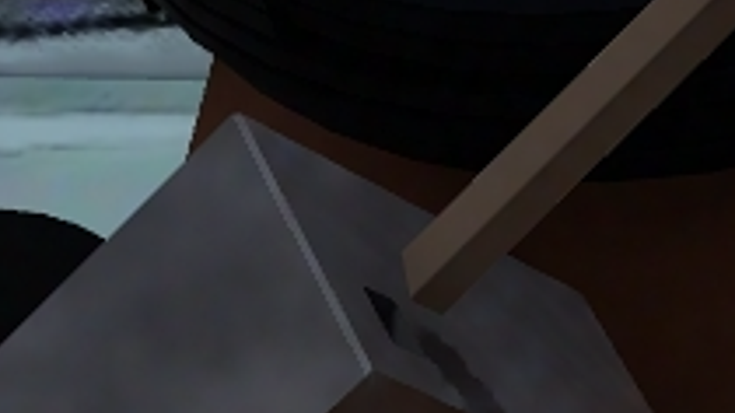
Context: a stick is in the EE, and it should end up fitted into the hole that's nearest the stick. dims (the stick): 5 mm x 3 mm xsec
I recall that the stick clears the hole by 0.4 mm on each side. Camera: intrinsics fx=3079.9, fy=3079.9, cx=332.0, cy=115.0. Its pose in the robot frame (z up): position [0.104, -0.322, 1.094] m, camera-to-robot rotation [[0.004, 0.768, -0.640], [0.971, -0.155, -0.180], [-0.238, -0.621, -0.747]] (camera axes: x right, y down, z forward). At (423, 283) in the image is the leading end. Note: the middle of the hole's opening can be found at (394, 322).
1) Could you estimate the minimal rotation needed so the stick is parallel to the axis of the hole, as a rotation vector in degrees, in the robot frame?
[-8, -6, 6]

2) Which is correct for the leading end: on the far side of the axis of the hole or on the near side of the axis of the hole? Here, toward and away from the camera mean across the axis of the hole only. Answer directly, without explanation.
far side

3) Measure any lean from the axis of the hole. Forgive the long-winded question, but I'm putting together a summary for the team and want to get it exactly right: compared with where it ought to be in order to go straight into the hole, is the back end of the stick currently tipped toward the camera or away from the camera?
Toward

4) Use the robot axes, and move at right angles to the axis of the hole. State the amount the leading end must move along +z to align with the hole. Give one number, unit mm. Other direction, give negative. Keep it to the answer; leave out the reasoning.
2

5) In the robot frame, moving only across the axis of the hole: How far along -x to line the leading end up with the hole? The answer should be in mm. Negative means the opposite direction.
-3

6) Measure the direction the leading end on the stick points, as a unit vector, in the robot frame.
[0.19, -0.77, -0.61]

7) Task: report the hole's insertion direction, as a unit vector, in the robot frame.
[0.32, -0.82, -0.47]

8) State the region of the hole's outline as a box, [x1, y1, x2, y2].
[361, 284, 427, 360]

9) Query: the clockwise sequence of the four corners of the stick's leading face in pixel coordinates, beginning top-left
(401, 249), (434, 266), (445, 317), (410, 301)

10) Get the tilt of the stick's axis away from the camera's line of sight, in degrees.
61

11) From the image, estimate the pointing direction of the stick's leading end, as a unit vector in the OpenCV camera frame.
[-0.60, 0.64, 0.47]

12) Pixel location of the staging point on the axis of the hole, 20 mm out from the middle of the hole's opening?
(604, 123)

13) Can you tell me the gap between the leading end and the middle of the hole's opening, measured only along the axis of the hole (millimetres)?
2

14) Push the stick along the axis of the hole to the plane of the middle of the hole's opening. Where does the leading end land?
(400, 304)

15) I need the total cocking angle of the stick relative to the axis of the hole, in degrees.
11

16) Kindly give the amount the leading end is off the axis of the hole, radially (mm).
4
